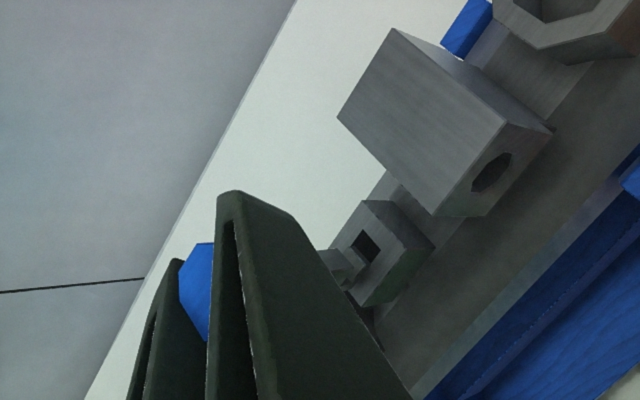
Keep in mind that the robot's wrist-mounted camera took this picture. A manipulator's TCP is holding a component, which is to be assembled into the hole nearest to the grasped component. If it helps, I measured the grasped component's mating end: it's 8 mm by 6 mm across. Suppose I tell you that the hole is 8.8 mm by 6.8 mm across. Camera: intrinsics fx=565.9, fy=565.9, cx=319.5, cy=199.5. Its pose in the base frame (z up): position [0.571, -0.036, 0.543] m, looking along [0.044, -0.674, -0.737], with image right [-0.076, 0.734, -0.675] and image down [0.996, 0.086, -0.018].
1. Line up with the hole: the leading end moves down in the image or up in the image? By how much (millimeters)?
up, 2.8 mm
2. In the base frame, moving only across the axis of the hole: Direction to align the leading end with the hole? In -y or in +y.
+y
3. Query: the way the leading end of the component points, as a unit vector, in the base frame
[-0.01, -0.13, -0.99]
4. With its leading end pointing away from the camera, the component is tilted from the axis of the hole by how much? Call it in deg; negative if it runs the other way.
+7
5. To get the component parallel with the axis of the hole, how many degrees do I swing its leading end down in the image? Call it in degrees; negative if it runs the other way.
+2
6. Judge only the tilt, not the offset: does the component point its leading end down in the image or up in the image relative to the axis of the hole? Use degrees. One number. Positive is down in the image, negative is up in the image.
-2
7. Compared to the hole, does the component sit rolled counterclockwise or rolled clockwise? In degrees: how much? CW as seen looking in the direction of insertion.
0°
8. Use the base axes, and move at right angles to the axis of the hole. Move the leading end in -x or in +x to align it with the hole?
-x
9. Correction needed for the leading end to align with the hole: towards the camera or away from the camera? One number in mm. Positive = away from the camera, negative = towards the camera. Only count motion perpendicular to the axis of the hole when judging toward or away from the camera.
-1.7
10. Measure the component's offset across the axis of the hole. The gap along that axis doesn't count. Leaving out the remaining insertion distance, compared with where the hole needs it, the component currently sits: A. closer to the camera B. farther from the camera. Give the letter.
B
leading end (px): (352, 267)
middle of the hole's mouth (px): (361, 253)
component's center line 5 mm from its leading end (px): (340, 269)
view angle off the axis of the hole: 38°
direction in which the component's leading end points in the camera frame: [0.58, 0.00, 0.82]
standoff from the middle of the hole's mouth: 1.3 mm
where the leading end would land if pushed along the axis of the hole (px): (356, 267)
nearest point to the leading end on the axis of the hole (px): (357, 253)
